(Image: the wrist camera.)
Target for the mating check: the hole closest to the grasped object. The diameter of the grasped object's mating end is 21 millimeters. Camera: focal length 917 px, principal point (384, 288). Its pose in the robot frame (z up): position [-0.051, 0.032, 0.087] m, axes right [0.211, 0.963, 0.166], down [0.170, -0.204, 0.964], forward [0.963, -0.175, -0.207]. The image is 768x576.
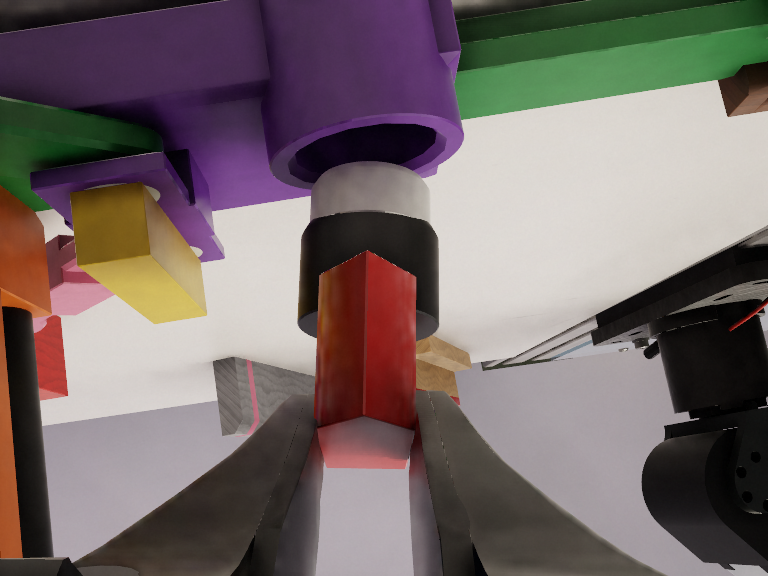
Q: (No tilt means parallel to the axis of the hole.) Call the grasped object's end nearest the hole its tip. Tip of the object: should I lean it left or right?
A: Left.
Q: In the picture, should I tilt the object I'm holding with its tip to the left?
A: Yes
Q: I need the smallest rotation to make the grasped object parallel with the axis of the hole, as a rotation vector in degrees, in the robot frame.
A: [-9, 9, 0]
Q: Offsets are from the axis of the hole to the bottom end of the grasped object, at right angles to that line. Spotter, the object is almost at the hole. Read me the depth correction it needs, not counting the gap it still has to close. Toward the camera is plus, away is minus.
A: +4.4 mm
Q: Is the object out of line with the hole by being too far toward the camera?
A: No
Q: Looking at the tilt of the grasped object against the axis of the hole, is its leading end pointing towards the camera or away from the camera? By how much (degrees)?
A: away, 7.8°
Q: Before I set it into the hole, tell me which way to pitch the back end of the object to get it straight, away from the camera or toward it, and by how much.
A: Away from the camera by 7.8°
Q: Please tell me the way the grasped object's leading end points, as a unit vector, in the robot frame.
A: [0.16, 0.15, -0.98]
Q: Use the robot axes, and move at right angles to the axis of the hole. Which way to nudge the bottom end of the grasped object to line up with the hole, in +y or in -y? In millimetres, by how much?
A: +y, 1.0 mm
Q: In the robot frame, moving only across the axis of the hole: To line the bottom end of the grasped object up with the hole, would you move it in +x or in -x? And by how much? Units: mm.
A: -x, 4.3 mm
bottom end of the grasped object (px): (371, 184)
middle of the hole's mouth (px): (367, 156)
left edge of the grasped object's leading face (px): (313, 185)
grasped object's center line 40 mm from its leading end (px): (366, 407)
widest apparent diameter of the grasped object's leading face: 115 px
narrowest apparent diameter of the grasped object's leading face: 50 px
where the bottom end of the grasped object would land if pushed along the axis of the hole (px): (367, 165)
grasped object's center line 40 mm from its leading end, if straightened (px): (409, 408)
